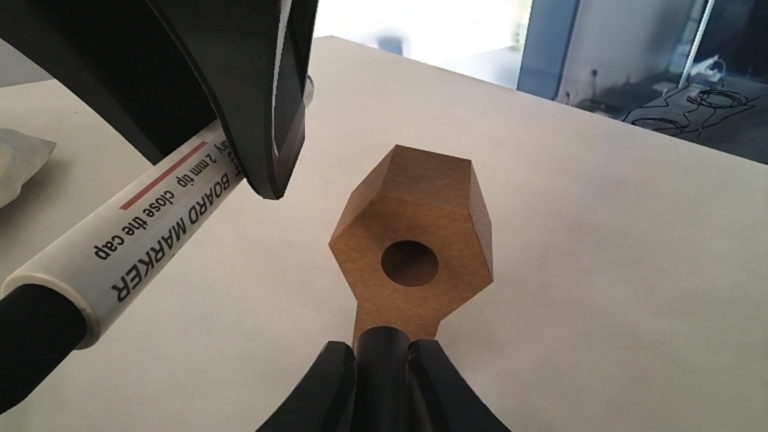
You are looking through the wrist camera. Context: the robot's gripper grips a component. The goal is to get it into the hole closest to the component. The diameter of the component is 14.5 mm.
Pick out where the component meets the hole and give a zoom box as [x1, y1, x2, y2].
[240, 172, 500, 432]
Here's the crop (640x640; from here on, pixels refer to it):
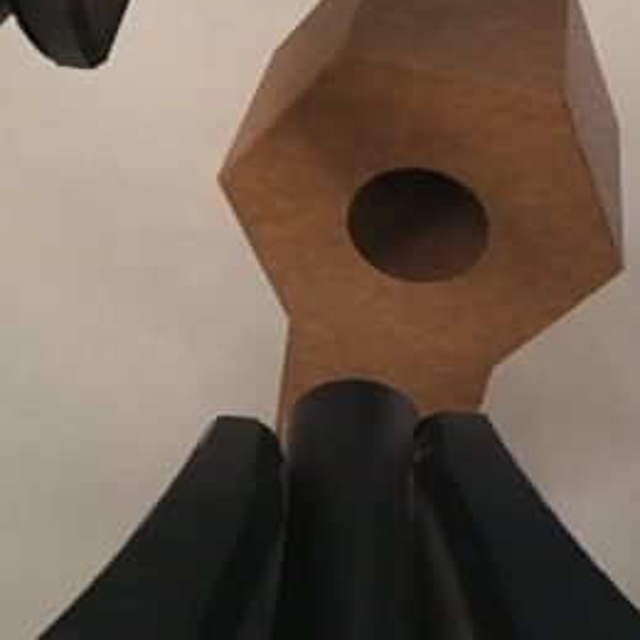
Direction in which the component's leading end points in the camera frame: [0.01, -0.53, 0.85]
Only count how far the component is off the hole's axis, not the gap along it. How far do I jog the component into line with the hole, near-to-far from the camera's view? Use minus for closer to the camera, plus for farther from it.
-8.8 mm
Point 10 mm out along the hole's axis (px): [406, 282]
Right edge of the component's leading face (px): [422, 435]
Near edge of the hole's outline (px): [430, 169]
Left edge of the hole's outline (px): [347, 212]
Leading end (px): [353, 427]
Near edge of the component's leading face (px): [364, 377]
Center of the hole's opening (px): [417, 227]
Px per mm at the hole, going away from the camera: 6.8
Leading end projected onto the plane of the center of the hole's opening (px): [386, 280]
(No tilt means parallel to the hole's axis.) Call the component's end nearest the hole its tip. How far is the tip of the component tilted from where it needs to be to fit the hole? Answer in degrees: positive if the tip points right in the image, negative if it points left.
-9°
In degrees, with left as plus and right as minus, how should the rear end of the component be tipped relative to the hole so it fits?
+9°
